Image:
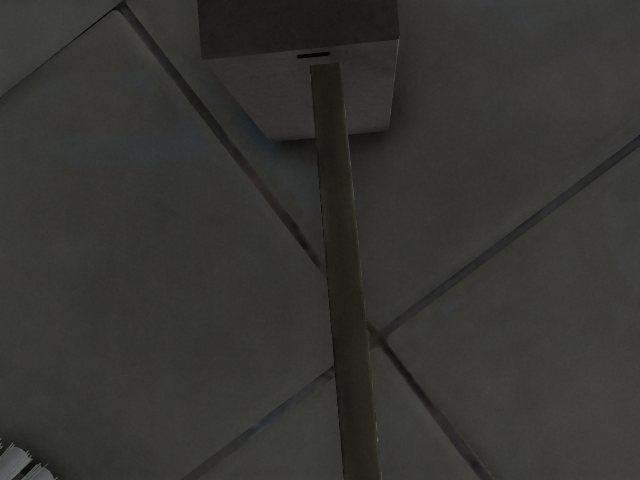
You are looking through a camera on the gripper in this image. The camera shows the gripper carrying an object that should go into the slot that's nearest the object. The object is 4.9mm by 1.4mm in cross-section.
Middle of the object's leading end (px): (325, 66)
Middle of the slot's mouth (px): (313, 55)
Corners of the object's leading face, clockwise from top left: (309, 65), (340, 61), (341, 66), (310, 70)
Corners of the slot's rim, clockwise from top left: (295, 55), (329, 51), (330, 55), (297, 58)
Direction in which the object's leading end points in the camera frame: [-0.08, -0.95, 0.29]
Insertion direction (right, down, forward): [-0.08, -1.00, 0.05]

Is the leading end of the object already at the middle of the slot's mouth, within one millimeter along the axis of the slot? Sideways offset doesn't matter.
No
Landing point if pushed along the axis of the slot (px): (323, 45)

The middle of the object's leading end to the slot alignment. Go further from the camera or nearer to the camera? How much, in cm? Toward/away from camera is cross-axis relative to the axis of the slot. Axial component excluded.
0.42 cm further

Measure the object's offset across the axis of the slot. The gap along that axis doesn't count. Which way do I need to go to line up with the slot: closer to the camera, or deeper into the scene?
Deeper into the scene.

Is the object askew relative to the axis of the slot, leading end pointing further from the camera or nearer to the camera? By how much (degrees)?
13.9 degrees further

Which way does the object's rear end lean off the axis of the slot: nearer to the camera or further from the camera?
Nearer
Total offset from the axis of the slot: 0.46 cm
